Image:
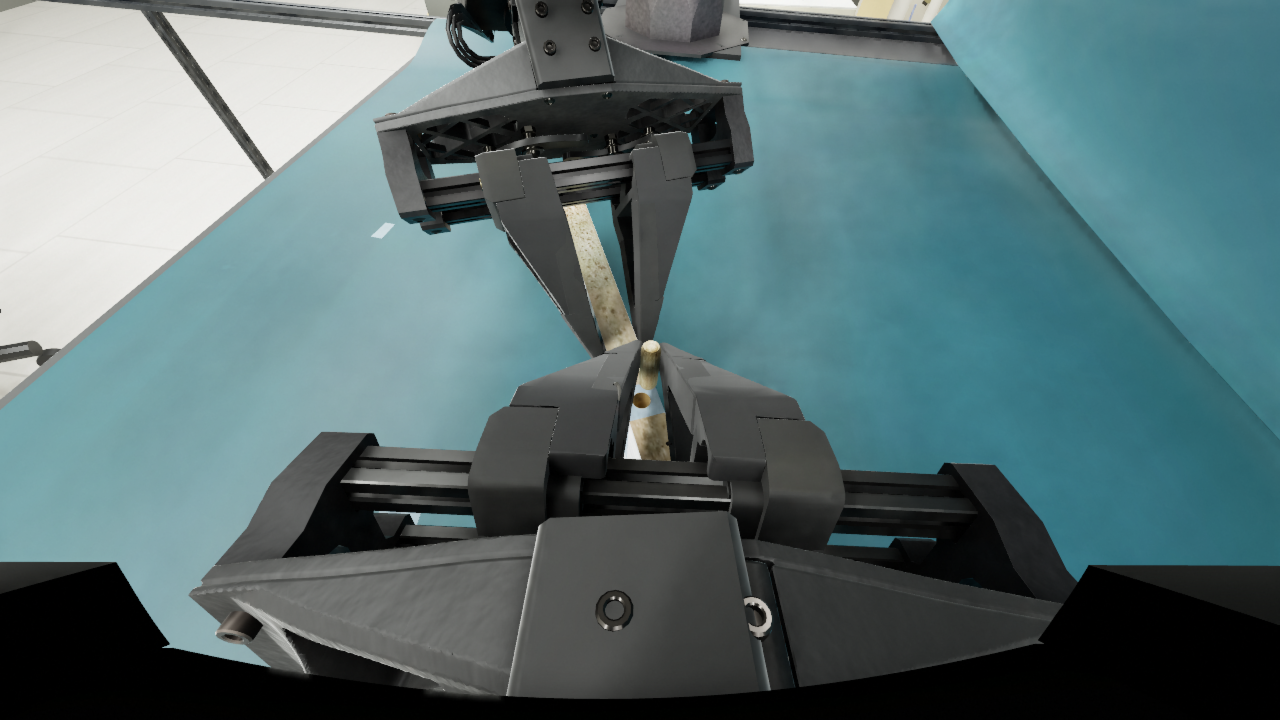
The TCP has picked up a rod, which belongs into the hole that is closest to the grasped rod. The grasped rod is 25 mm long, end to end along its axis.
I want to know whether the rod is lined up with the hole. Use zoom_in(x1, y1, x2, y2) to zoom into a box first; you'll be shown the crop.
zoom_in(580, 330, 690, 440)
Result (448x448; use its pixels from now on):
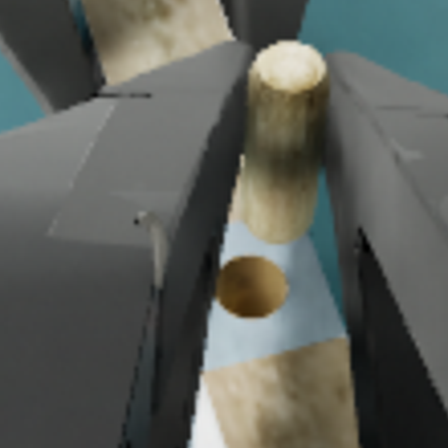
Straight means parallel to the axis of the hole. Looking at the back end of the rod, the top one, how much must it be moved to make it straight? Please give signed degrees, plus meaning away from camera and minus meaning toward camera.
-4°
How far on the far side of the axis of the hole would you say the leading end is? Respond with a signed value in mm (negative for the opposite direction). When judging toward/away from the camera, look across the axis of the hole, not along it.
+5.1
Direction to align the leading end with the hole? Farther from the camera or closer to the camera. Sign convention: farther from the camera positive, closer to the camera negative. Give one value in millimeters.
-5.1
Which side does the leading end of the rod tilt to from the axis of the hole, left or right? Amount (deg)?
0°
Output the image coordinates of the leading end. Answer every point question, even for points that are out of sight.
(276, 220)
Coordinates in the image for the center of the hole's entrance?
(250, 286)
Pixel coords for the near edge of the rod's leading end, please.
(273, 250)
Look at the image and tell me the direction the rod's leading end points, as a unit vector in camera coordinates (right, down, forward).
[-0.04, 0.64, 0.77]
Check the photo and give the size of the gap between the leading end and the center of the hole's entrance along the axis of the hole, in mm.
5.6
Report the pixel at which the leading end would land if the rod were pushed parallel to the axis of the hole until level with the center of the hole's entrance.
(273, 248)
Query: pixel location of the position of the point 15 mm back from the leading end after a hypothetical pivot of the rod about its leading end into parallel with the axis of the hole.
(283, 139)
